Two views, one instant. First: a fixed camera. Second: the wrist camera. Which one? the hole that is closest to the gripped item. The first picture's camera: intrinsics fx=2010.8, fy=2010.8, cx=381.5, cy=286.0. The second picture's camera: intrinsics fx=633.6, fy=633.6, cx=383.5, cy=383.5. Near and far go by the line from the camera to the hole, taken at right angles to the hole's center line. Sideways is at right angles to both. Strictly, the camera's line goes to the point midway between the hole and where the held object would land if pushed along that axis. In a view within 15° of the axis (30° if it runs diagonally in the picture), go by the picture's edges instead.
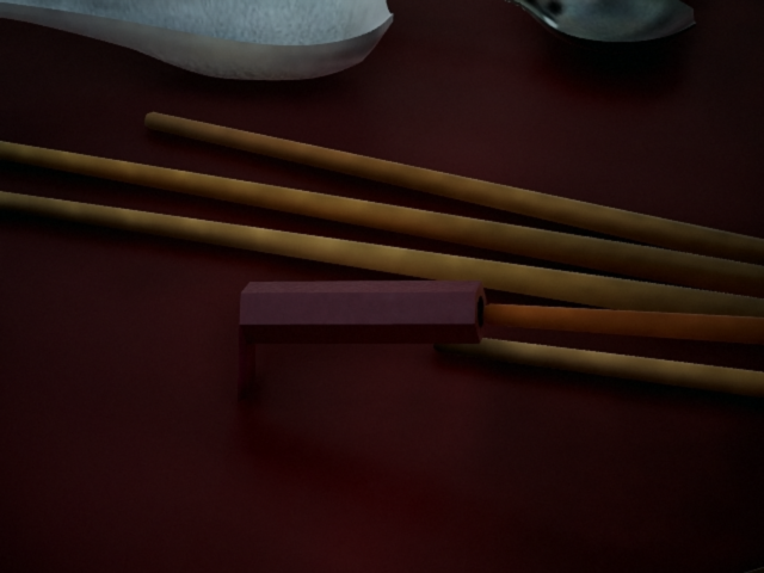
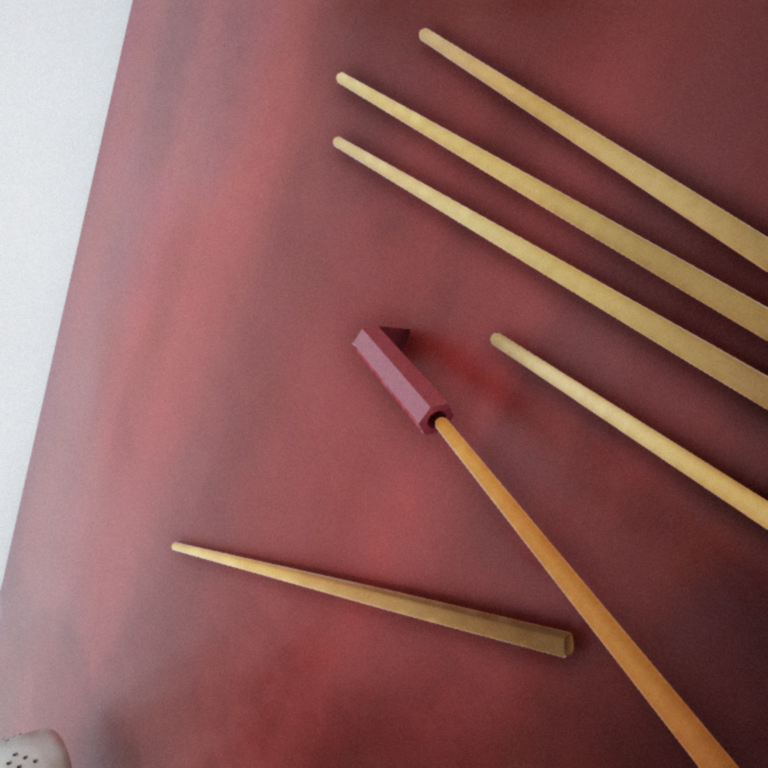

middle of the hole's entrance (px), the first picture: (480, 311)
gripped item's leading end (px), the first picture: (484, 314)
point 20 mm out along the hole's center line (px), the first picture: (581, 311)
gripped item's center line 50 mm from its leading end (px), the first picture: (741, 329)
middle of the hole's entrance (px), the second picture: (436, 419)
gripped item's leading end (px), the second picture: (439, 420)
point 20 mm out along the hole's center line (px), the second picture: (472, 461)
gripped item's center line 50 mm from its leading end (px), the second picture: (541, 547)
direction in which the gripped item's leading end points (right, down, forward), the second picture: [-0.45, -0.60, 0.66]
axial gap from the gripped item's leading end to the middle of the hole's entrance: 0.0007 m
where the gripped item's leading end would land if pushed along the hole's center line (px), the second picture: (438, 419)
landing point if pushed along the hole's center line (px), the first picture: (481, 314)
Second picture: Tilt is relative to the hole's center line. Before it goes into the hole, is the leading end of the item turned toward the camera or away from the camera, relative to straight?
toward
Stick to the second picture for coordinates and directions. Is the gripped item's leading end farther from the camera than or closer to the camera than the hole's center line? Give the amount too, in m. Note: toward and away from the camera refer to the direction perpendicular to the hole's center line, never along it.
farther, 0.0005 m
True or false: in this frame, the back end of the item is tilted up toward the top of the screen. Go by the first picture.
False
